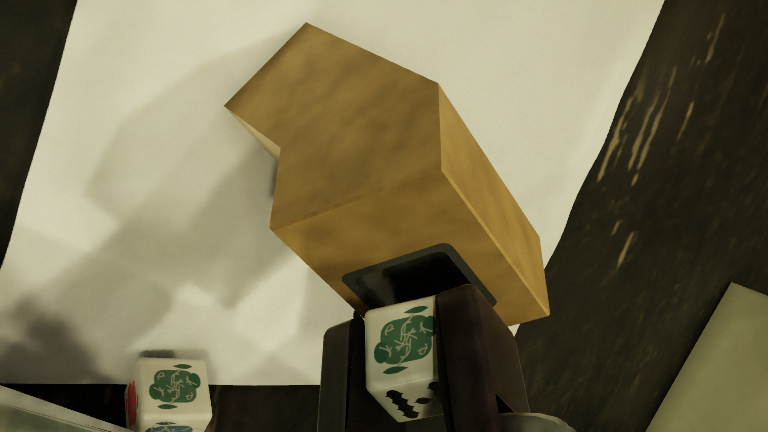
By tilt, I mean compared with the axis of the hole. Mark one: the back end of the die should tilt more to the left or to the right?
left
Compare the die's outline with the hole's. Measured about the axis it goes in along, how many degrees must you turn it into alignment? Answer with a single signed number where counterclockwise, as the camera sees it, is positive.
+9 degrees
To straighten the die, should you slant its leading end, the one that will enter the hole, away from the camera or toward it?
away
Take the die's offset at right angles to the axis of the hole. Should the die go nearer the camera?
No
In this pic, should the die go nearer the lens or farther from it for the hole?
Farther
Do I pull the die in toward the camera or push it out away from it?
Push it out away from the camera, 2.1 mm.
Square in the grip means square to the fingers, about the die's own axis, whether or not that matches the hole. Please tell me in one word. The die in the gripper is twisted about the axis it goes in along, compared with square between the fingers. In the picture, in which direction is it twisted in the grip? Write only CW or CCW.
CW
